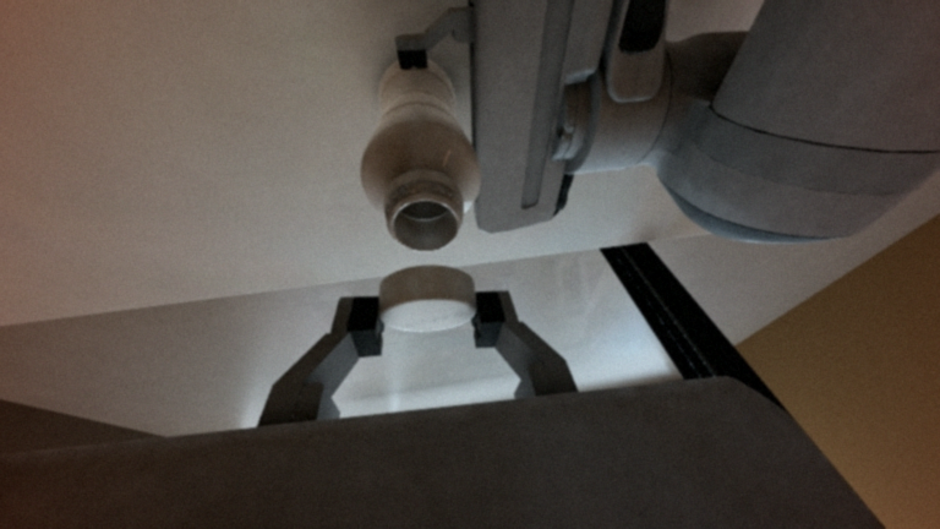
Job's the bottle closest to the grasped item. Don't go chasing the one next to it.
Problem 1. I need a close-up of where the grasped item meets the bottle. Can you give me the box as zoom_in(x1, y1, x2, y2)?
zoom_in(300, 170, 510, 380)
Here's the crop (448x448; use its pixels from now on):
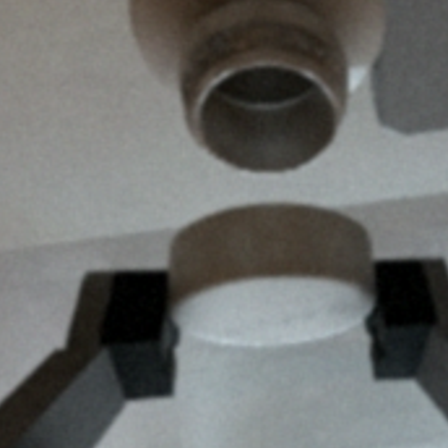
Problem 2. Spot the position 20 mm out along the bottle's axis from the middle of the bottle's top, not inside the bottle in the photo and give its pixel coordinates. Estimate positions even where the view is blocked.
(272, 189)
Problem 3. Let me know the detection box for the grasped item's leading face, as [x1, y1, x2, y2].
[169, 201, 370, 289]
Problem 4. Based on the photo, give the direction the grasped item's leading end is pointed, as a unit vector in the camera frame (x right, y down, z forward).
[-0.10, -0.86, 0.50]
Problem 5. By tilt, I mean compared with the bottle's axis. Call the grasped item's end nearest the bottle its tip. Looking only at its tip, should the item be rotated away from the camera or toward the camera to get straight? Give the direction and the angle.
Away from the camera, 12°
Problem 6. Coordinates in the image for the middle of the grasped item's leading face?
(273, 251)
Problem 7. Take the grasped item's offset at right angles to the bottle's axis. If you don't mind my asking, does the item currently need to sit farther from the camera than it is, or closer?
closer
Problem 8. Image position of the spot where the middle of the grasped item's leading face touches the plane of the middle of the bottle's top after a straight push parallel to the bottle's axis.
(267, 145)
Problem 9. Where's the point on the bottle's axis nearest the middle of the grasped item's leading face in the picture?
(274, 229)
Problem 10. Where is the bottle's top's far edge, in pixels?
(271, 176)
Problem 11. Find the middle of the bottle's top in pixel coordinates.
(268, 123)
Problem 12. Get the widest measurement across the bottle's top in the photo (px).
152 px
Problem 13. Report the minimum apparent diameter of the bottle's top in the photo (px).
117 px
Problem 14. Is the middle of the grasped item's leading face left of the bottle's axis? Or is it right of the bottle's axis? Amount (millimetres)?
Left, 0.6 mm
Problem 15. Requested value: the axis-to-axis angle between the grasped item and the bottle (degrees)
12°
